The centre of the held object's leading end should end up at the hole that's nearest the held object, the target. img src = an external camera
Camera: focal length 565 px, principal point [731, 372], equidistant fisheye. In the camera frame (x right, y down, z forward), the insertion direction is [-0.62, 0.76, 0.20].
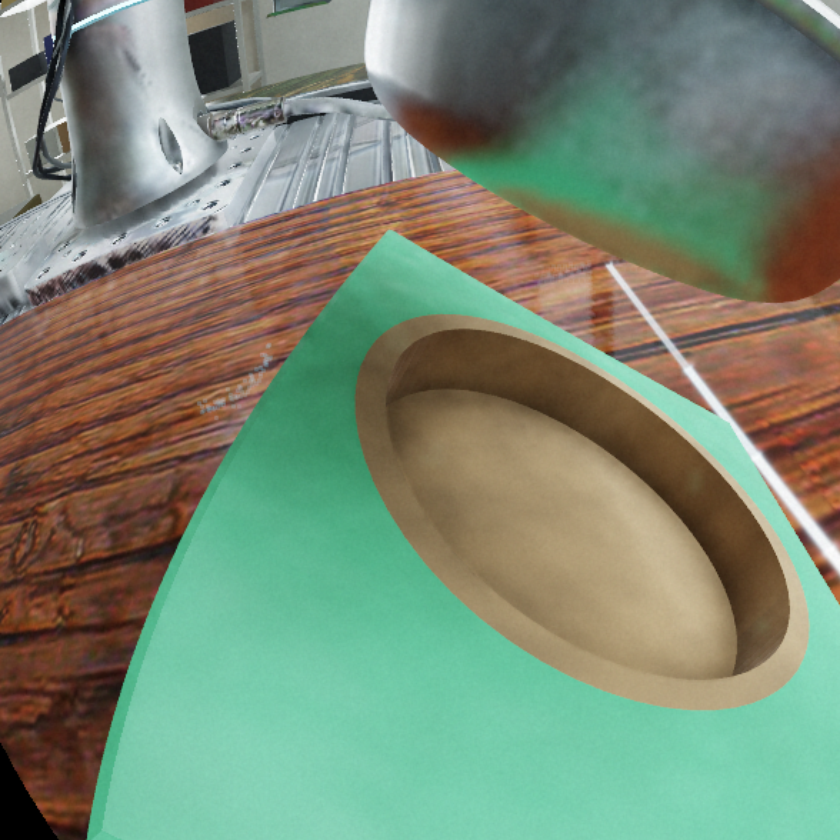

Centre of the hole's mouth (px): [609, 475]
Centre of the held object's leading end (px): [587, 179]
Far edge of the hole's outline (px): [633, 397]
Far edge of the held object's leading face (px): [630, 168]
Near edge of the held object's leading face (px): [492, 208]
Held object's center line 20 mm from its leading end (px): [675, 33]
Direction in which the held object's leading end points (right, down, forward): [-0.53, 0.77, 0.34]
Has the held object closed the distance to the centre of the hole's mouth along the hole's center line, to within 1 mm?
No
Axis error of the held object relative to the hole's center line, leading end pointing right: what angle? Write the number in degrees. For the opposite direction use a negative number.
6
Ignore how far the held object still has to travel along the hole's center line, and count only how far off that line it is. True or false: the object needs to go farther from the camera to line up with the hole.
True
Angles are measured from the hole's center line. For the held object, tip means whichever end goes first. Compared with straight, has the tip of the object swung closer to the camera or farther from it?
farther
